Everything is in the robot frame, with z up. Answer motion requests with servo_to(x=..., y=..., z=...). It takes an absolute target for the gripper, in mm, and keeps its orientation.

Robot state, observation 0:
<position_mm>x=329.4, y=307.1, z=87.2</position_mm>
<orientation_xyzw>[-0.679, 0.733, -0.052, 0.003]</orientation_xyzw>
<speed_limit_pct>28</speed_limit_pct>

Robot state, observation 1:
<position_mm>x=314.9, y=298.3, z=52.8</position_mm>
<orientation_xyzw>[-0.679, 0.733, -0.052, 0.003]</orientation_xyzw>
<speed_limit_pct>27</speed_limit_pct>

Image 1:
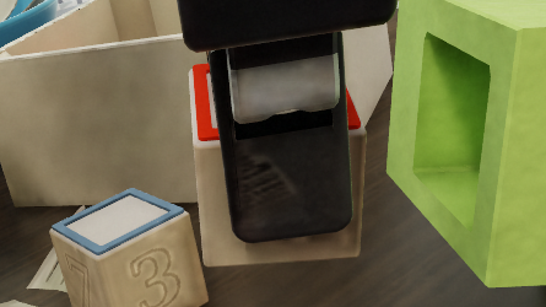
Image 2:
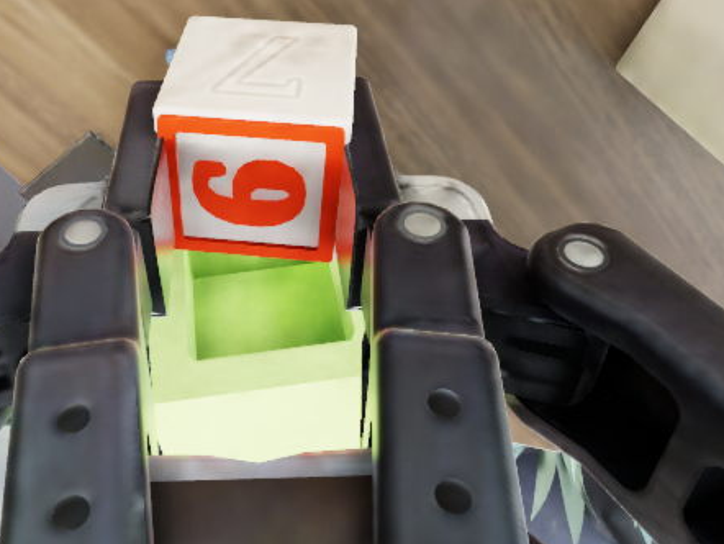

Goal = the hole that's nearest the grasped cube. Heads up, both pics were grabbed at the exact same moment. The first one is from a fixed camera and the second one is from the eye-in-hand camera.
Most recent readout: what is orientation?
[-0.679, 0.733, -0.052, 0.003]

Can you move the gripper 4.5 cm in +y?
servo_to(x=314.9, y=343.3, z=52.8)

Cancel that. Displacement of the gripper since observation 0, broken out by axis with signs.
x=-14.5, y=-8.8, z=-34.4
